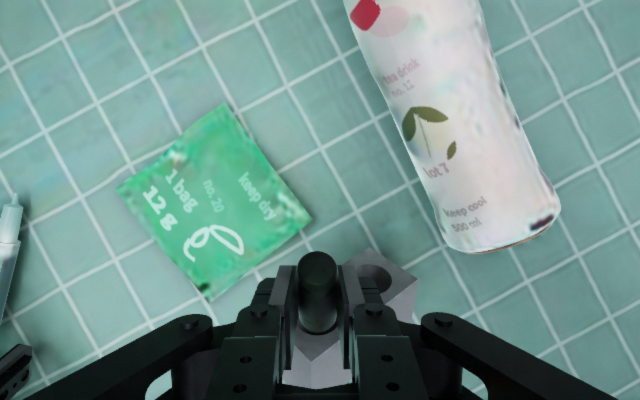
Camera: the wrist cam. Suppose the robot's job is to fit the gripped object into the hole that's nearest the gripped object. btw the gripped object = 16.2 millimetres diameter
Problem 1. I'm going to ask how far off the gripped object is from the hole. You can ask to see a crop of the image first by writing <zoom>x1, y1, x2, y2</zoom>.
<zoom>170, 120, 440, 390</zoom>
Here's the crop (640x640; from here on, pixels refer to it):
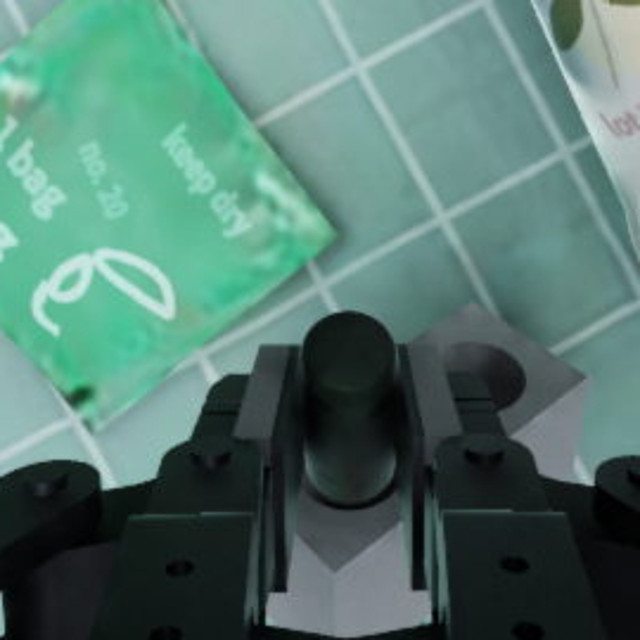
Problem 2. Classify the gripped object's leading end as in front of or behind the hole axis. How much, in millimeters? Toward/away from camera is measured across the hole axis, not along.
10 mm in front
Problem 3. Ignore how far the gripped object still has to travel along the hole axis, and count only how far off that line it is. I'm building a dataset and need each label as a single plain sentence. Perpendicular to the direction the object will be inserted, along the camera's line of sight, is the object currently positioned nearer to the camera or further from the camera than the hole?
It is positioned nearer to the camera.
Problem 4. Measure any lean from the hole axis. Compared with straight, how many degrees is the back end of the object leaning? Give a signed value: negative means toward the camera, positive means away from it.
-19°
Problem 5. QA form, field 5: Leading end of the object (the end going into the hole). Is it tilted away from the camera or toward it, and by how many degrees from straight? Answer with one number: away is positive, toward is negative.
19°
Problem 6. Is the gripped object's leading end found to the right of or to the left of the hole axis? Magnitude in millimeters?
0 mm
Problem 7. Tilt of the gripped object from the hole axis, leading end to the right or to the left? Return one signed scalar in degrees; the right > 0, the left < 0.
0
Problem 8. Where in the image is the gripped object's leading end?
[350, 459]
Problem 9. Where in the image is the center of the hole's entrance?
[349, 464]
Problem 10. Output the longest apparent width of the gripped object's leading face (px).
90
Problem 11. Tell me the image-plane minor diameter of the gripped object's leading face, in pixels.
86
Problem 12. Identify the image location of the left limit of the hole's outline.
[294, 464]
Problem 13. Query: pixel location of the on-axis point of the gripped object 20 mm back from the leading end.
[349, 412]
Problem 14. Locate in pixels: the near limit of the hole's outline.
[350, 510]
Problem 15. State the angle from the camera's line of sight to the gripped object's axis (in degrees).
22
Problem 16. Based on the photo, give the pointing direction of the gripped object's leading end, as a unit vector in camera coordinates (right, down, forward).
[0.00, 0.61, 0.79]
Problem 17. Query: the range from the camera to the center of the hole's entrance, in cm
19.4 cm
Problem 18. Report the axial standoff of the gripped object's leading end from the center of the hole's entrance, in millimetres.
13
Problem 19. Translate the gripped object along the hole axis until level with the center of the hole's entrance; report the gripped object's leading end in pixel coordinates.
[350, 506]
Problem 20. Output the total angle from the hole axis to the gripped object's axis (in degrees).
19
